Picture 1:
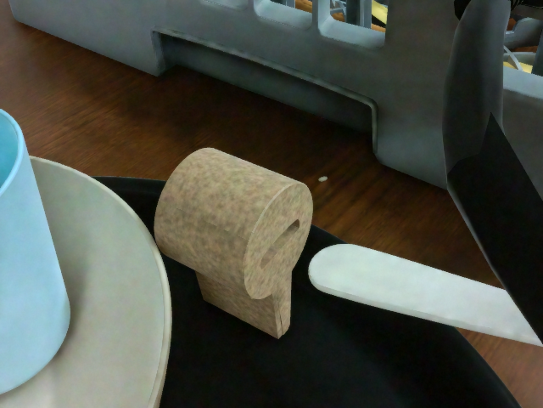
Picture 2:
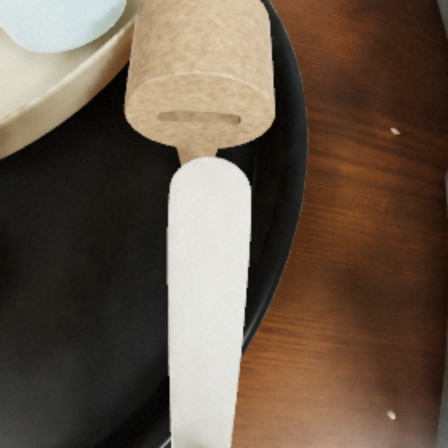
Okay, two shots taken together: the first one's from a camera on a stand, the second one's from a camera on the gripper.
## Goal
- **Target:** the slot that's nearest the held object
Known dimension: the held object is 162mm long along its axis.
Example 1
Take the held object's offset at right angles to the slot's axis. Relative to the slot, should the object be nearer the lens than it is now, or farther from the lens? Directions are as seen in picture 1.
Nearer
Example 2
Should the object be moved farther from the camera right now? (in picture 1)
No
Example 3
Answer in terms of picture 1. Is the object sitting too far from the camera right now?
Yes
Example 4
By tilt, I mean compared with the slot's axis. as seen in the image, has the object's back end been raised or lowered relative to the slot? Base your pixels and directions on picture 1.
it's been raised.
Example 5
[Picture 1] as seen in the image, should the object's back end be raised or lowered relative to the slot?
it should be lowered.
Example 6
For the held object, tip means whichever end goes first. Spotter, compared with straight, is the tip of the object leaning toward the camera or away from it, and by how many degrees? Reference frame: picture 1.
Away from the camera, 8°
